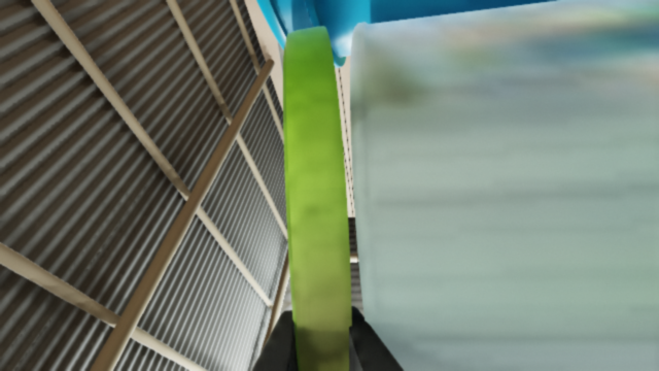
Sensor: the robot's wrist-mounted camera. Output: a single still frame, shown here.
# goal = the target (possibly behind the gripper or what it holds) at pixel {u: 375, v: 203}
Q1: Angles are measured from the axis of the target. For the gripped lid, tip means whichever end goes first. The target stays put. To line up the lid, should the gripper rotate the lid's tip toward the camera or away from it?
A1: Rotate the tip 15° toward the camera.
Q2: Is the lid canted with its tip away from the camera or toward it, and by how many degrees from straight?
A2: Tip away from the camera, 15°
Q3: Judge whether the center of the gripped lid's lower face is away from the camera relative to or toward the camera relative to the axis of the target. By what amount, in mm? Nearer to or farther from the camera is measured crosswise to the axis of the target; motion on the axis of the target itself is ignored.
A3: Unclear from this view: somewhere between 23.0 mm toward and 4.0 mm away. I'd look again from closer, or from another side.
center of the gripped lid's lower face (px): (328,209)
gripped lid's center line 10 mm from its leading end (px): (304,210)
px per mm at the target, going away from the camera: 0.2
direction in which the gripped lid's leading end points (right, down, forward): [1.00, -0.05, 0.07]
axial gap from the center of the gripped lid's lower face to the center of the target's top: 19.5 mm
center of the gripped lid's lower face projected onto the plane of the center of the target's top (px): (374,206)
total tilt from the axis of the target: 15 deg
